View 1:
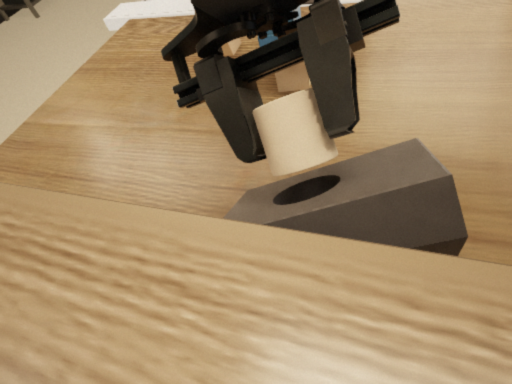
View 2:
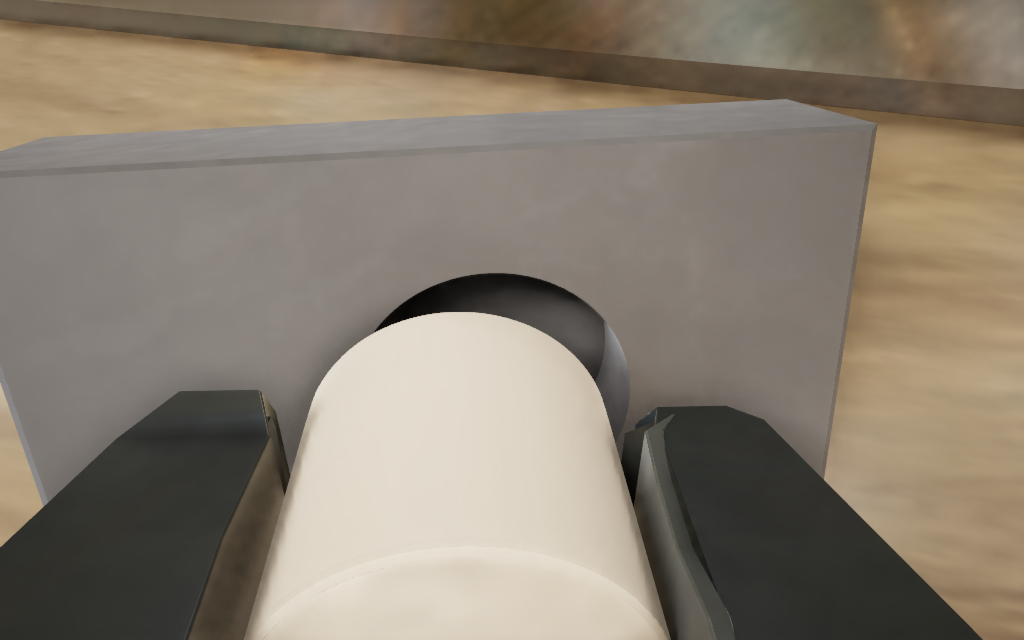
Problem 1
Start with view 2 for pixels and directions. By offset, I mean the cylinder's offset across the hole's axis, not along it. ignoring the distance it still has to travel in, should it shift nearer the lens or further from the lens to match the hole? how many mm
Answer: further from the lens, 2.5 mm
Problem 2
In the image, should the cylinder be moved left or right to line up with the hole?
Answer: Right
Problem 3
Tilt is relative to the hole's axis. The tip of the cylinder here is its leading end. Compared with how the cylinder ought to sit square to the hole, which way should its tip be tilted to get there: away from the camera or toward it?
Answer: Away from the camera
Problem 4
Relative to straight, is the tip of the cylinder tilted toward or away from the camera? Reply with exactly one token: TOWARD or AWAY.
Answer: TOWARD
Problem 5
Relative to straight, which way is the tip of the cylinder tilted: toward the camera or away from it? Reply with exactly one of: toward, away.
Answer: toward
